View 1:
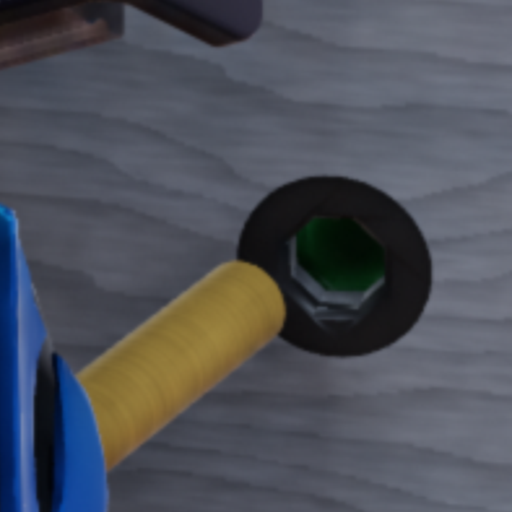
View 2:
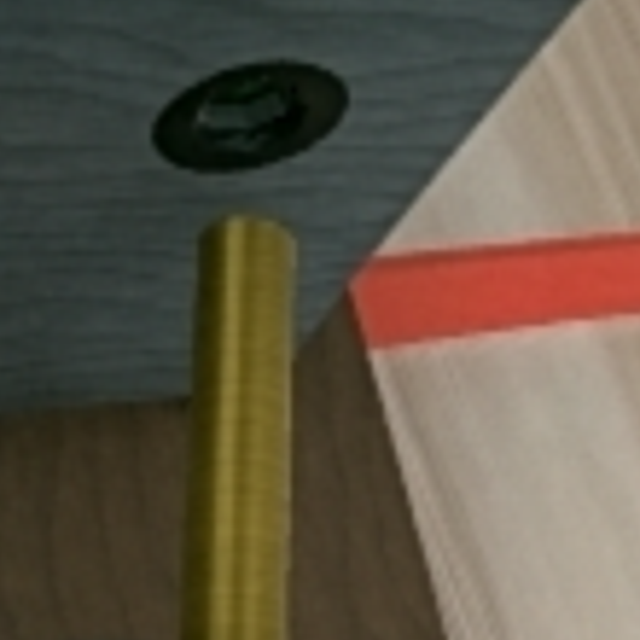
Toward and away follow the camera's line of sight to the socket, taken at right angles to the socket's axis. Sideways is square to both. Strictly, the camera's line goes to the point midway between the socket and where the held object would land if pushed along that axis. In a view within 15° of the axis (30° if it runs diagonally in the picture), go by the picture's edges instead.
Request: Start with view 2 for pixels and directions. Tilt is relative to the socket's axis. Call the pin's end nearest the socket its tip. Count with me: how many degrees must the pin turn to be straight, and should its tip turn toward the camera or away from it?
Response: 8 degrees, toward the camera.

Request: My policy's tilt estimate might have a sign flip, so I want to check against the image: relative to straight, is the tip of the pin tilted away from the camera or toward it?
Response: The tip is tilted away from the camera.

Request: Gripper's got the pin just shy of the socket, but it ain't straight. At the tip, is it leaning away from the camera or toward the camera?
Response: Away

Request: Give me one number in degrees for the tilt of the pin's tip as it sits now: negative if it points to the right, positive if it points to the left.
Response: -12°

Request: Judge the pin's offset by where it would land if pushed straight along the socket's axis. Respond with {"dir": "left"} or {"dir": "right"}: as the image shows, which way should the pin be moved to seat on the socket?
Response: {"dir": "right"}

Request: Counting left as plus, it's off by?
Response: 3 mm

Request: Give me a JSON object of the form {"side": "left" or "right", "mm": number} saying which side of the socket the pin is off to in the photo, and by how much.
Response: {"side": "left", "mm": 3}

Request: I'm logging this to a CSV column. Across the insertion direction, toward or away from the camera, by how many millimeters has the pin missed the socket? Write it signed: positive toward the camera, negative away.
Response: 5
